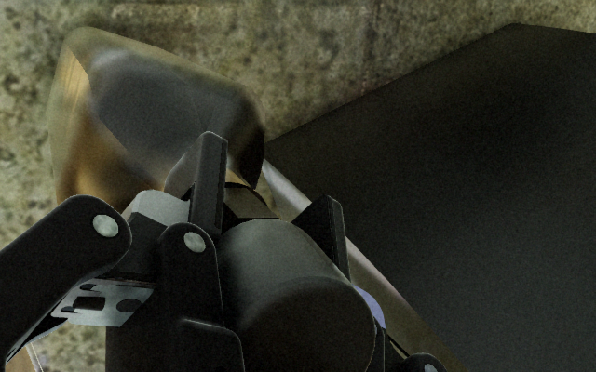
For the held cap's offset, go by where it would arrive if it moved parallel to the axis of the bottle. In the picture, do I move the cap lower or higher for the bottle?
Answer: Move it higher in the picture.
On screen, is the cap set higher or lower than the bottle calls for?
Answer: lower
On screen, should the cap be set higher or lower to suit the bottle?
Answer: higher
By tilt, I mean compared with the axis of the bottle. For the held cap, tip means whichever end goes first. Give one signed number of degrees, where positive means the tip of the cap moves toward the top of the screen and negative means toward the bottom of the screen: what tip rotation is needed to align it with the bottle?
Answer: -2
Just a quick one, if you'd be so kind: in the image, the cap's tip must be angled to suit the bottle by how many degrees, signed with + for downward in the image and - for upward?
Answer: +2°
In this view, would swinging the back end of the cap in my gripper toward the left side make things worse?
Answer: Yes
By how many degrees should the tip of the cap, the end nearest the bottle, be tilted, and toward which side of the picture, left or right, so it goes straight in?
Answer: 3° to the left
